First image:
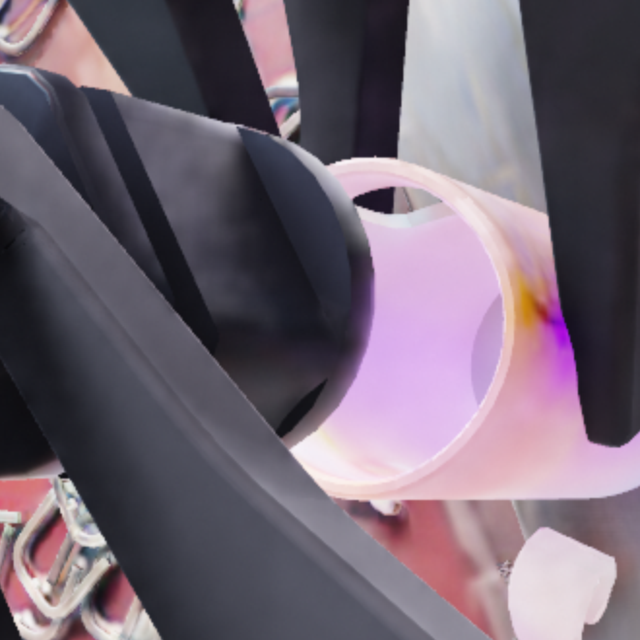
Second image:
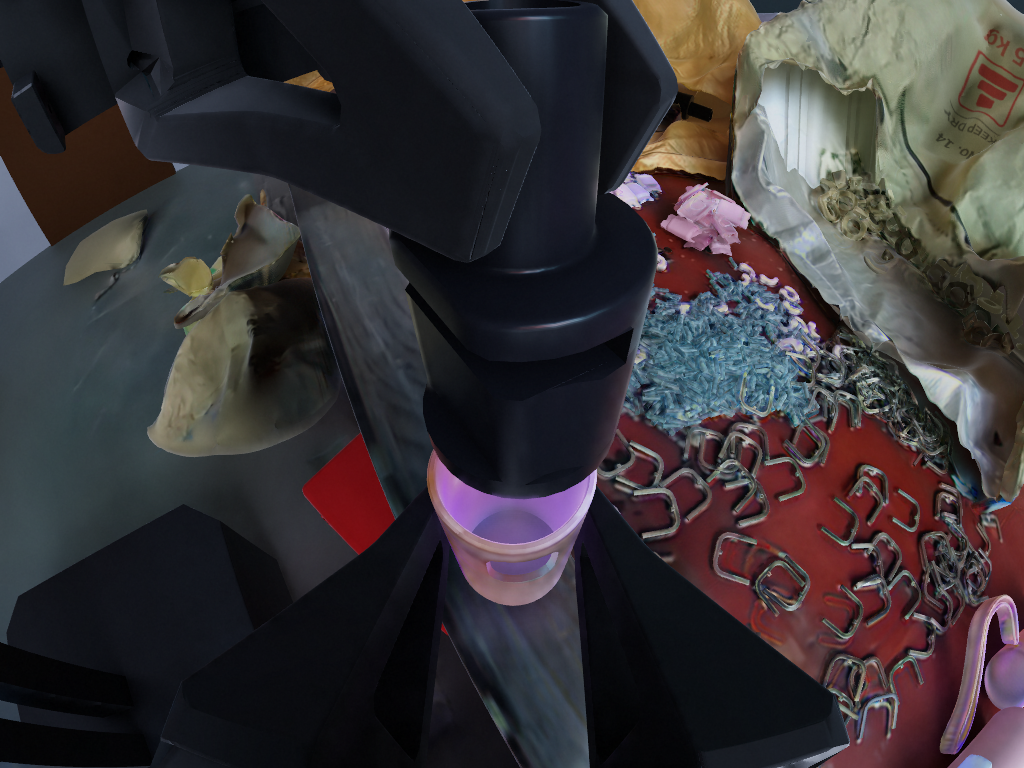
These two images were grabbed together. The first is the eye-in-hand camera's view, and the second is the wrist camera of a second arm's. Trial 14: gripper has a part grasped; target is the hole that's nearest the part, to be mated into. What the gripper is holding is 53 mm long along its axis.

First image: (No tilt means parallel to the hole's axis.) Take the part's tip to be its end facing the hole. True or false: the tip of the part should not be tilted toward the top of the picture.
True
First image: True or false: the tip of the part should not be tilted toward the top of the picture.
True
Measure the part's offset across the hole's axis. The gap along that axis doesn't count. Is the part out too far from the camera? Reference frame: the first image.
Yes
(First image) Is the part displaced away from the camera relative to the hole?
Yes
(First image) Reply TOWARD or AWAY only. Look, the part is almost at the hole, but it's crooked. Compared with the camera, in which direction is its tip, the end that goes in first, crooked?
AWAY
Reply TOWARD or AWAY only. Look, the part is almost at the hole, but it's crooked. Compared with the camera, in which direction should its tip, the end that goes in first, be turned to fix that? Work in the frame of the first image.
TOWARD
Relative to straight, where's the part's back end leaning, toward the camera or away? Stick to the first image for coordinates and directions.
It's leaning toward the camera.
